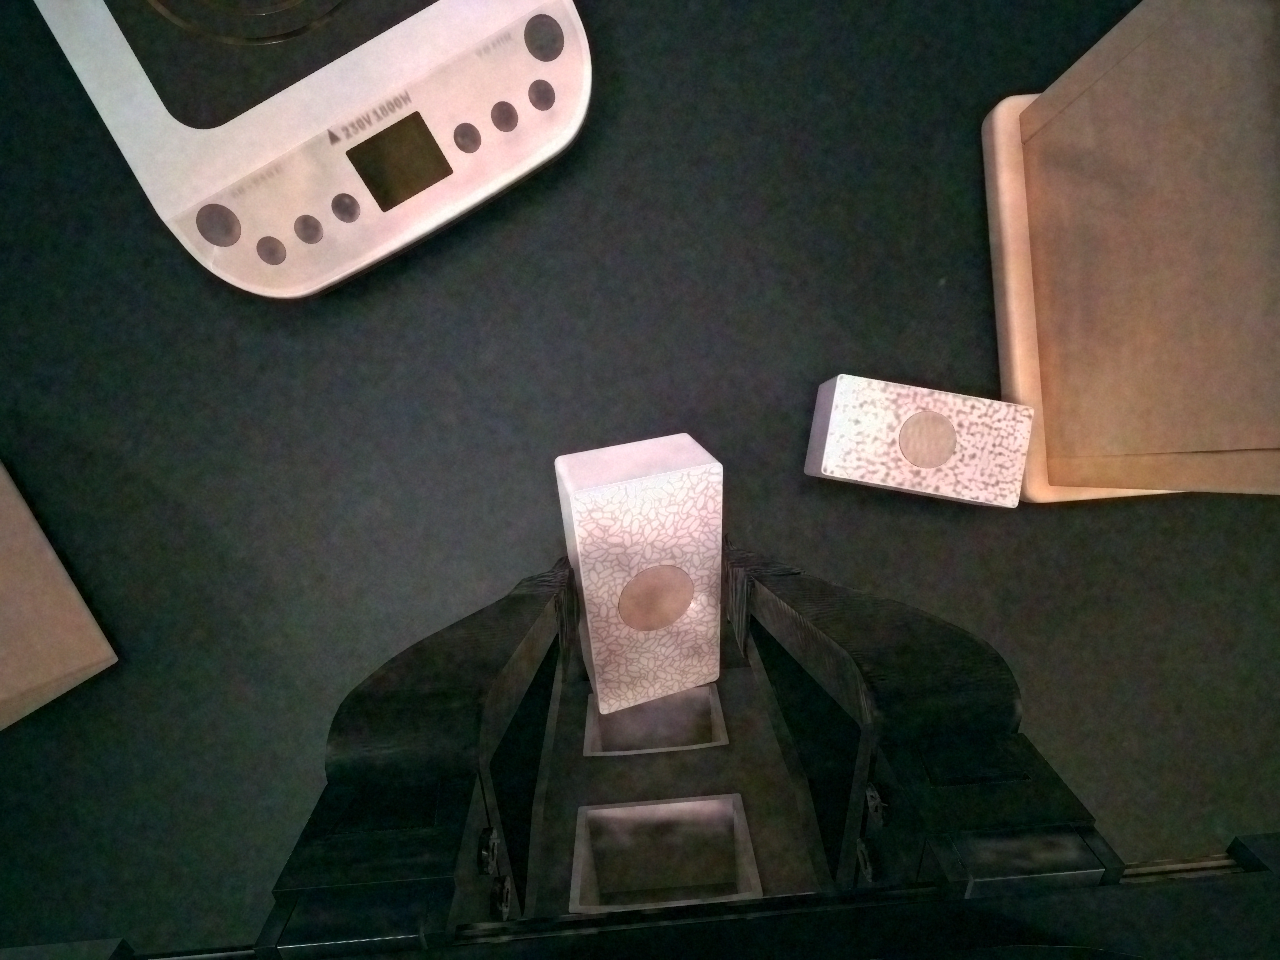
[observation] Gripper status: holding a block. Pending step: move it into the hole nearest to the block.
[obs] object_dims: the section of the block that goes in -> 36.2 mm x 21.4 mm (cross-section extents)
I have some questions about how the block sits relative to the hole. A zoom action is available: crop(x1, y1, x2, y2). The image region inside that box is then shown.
crop(470, 440, 900, 870)
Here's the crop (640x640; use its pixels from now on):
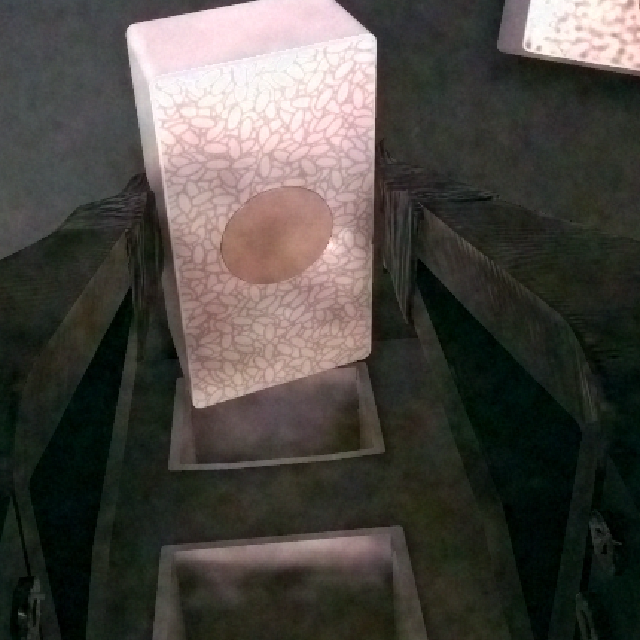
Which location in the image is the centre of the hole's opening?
(273, 413)
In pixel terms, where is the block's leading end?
(267, 344)
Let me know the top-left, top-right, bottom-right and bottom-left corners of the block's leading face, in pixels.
(169, 332), (330, 286), (371, 357), (194, 412)
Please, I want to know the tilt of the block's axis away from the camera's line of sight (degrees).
43°
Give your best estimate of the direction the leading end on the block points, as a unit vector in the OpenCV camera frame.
[0.06, 0.89, 0.46]
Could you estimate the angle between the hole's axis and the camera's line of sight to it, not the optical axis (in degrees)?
46°
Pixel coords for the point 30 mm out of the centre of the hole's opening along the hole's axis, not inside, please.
(262, 292)
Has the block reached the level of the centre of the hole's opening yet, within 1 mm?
no
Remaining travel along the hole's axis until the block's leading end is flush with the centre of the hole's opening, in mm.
17 mm
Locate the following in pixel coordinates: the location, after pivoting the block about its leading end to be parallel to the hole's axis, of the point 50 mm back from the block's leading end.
(246, 118)
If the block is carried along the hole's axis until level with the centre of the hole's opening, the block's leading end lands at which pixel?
(274, 410)
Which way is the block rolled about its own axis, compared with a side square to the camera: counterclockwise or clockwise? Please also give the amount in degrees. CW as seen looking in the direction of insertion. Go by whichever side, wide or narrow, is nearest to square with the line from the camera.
counterclockwise, 16°
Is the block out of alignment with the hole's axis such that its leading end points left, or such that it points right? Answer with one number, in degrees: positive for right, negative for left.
-1
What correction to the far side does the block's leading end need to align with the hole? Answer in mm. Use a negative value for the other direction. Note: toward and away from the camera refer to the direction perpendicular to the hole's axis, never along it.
-1
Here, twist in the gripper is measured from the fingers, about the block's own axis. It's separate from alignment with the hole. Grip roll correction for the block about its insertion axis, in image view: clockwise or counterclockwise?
clockwise
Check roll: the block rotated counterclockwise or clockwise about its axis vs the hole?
counterclockwise
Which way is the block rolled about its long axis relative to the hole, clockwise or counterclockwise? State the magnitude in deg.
counterclockwise, 16°
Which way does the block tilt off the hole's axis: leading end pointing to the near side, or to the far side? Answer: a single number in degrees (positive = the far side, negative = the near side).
7
